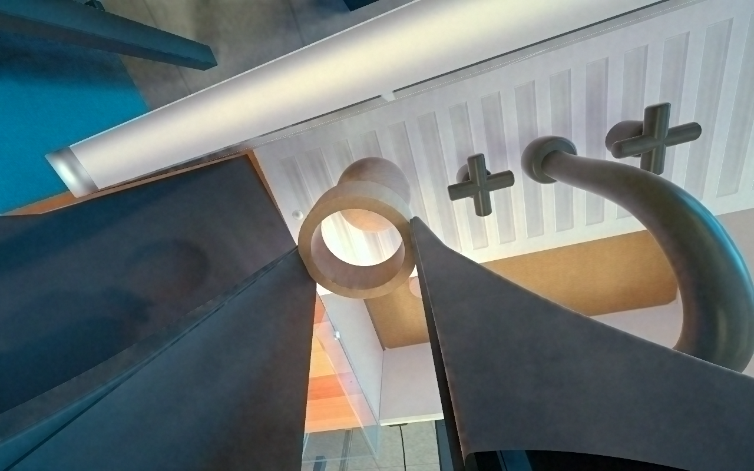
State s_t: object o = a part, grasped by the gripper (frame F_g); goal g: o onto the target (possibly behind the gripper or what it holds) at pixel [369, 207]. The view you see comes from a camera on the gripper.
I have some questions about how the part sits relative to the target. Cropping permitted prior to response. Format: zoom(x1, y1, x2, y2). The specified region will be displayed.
zoom(300, 160, 440, 300)
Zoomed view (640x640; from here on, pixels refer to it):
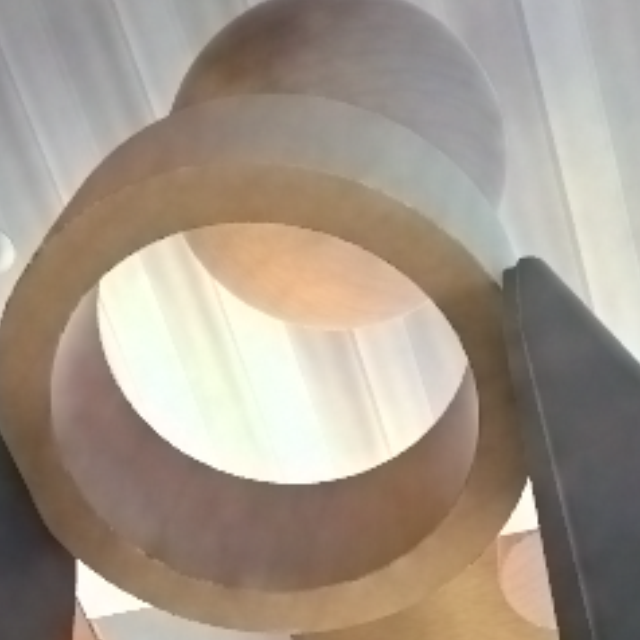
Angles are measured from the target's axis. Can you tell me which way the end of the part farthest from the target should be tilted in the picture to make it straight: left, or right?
Left
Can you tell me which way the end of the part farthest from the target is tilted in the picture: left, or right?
Right
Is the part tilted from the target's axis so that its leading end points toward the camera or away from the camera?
Toward
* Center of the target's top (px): (319, 214)
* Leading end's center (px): (284, 327)
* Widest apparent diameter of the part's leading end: 484 px
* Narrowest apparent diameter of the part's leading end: 426 px
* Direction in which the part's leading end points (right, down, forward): [0.05, -0.47, 0.88]
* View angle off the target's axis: 19°
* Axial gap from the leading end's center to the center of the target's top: 28.5 mm
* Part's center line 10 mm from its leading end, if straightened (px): (268, 378)
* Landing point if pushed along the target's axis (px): (317, 219)
